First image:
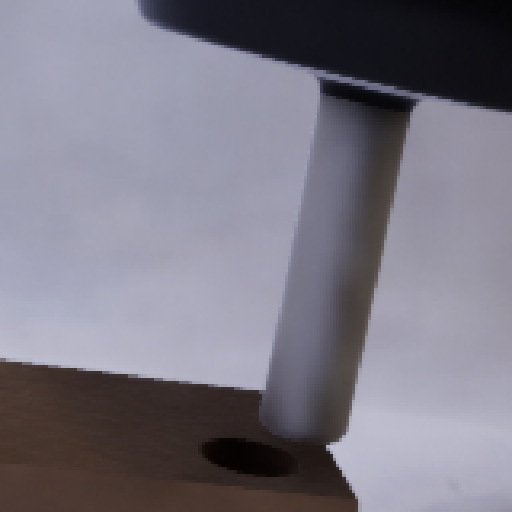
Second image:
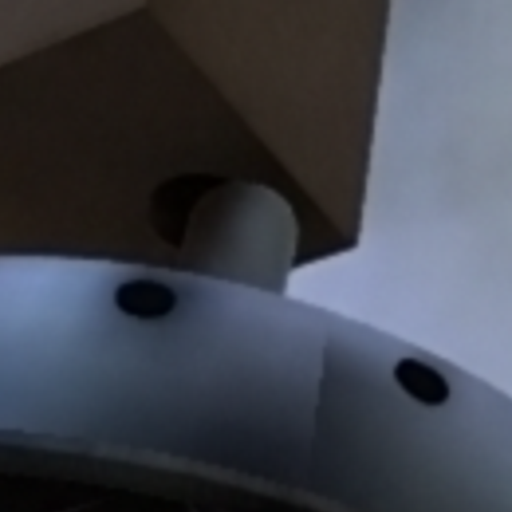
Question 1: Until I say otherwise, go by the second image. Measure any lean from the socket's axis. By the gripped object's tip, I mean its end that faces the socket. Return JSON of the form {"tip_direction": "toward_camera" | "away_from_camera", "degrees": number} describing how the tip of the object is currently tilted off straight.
{"tip_direction": "away_from_camera", "degrees": 6}

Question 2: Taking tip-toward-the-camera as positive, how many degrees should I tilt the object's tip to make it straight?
6 degrees

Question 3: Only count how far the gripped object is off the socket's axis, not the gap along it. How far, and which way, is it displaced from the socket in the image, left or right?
2.8 mm right

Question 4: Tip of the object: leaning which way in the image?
Right

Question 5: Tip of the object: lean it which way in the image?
Left

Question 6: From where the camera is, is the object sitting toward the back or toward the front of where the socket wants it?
front

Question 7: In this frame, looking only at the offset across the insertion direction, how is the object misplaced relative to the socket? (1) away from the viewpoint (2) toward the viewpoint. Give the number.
2

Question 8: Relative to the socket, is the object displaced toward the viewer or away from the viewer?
Toward the viewer
